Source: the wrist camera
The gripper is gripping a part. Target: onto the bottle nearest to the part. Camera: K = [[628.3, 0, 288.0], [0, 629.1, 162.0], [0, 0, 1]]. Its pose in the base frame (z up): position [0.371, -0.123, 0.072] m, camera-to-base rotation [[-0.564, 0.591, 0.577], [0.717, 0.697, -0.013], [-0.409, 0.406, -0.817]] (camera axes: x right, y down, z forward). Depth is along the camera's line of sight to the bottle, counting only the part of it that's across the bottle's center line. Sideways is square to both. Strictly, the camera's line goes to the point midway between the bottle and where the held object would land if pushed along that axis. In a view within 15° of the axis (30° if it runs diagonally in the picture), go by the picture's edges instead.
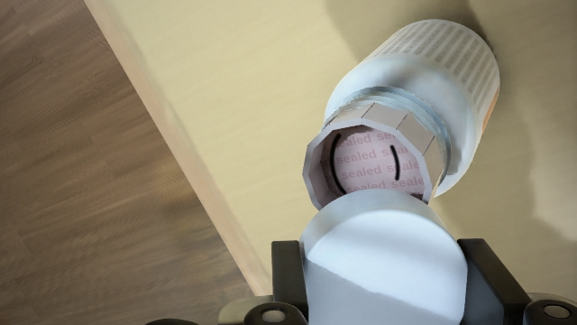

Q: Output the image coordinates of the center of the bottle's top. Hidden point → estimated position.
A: x=364, y=181

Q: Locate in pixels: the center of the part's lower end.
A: x=374, y=264

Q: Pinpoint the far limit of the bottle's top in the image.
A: x=336, y=228

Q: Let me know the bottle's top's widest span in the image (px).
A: 135 px

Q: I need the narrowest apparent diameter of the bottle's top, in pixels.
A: 113 px

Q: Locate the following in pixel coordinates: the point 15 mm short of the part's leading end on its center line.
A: x=383, y=289

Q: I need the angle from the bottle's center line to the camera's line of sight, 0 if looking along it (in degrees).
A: 32°

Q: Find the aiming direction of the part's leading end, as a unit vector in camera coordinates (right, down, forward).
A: [-0.02, -0.27, 0.96]

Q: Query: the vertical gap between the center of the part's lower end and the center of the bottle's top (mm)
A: 11.2 mm

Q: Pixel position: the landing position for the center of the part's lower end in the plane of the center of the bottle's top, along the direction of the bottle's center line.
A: x=385, y=243

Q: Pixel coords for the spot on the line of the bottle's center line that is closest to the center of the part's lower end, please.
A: x=351, y=199

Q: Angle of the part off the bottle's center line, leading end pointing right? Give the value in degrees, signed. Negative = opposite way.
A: -18

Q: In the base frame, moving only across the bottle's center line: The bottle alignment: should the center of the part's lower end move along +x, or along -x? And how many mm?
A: -x, 10.2 mm

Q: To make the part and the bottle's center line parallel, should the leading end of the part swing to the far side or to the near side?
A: near side

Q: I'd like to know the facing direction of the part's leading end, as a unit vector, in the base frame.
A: [0.41, -0.22, -0.89]

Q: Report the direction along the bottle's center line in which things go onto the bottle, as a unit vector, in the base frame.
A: [0.00, 0.00, -1.00]

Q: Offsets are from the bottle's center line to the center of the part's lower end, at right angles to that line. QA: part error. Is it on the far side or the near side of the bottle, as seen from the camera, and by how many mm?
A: Far side, 14.3 mm

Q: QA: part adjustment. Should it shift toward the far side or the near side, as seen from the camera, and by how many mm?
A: Near side, 14.3 mm

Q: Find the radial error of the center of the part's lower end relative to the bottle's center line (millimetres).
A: 20.2 mm
